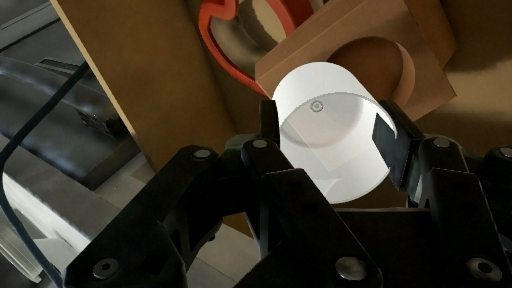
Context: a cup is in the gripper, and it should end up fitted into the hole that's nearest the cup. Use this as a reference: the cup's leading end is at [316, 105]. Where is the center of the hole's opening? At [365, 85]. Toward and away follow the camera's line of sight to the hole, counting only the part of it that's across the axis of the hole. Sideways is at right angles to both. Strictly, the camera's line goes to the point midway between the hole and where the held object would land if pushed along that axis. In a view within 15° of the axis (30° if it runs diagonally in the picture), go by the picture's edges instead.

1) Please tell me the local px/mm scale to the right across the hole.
2.2
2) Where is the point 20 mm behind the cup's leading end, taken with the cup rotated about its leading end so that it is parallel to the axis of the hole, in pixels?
[323, 124]
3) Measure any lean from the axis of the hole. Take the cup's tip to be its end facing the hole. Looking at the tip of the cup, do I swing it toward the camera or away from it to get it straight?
Toward
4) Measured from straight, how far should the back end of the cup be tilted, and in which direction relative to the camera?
3°, away from the camera
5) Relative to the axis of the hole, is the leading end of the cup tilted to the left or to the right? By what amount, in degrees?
Left, 2°
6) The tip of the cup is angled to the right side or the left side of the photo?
It is angled to the left side.
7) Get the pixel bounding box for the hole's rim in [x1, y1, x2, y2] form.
[317, 36, 415, 128]
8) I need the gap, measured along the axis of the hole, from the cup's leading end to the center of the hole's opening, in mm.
3.9 mm
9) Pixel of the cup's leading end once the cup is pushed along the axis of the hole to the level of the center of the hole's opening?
[315, 102]
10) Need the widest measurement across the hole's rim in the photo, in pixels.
102 px
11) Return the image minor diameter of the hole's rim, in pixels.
87 px
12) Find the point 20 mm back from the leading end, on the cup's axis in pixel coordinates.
[323, 122]
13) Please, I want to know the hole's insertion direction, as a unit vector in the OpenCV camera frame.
[-0.01, -0.50, 0.86]
